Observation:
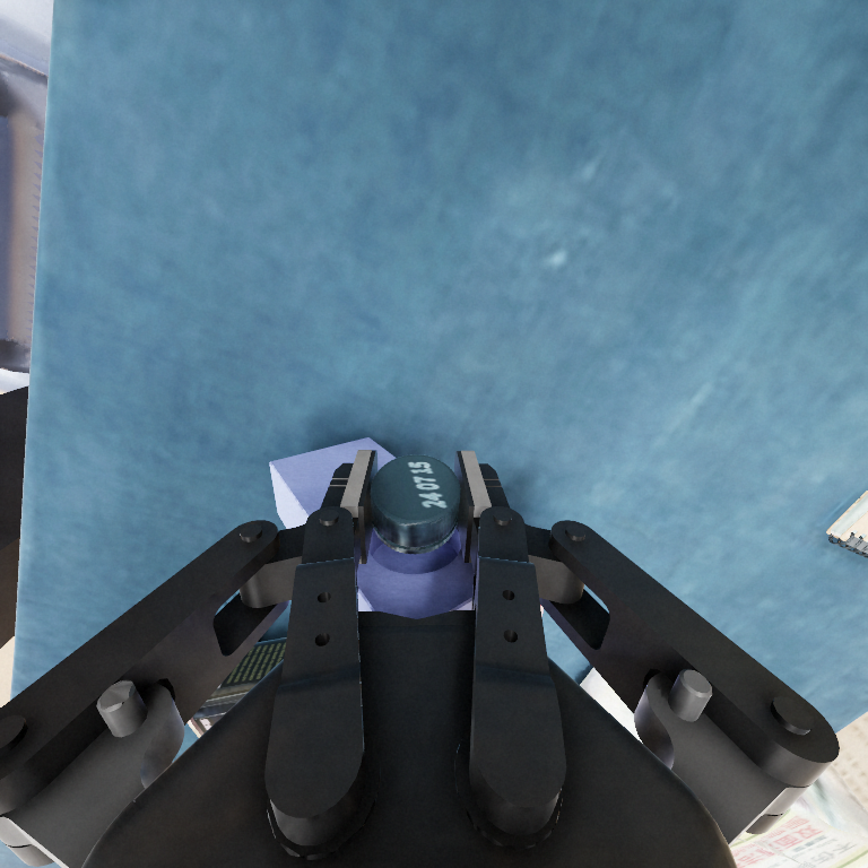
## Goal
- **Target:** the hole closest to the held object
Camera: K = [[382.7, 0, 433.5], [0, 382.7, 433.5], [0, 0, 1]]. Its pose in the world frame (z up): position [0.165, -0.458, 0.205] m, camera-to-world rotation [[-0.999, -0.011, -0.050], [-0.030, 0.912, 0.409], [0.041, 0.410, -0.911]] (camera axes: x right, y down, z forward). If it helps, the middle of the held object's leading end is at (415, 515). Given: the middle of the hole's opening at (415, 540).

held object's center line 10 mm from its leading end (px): (416, 499)
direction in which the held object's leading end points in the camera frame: [-0.06, 0.70, 0.71]
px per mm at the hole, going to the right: 2.7
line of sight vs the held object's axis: 33°
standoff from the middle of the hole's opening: 10 mm
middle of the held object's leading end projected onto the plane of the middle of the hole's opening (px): (414, 537)

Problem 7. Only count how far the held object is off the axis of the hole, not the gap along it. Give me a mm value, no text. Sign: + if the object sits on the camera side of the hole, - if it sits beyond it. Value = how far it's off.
-2

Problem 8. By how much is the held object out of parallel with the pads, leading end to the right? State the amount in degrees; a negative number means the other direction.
-1

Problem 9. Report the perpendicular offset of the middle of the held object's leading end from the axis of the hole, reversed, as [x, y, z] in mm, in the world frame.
[-0.2, 0.0, 1.6]

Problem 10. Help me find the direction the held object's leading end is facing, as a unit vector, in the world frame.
[0.02, 0.93, -0.36]

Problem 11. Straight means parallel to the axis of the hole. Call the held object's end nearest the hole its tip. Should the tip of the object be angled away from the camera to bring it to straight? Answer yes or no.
no

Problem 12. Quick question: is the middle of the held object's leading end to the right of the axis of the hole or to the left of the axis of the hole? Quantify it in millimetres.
0 mm

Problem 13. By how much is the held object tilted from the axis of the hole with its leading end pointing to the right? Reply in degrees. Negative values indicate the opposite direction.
-1
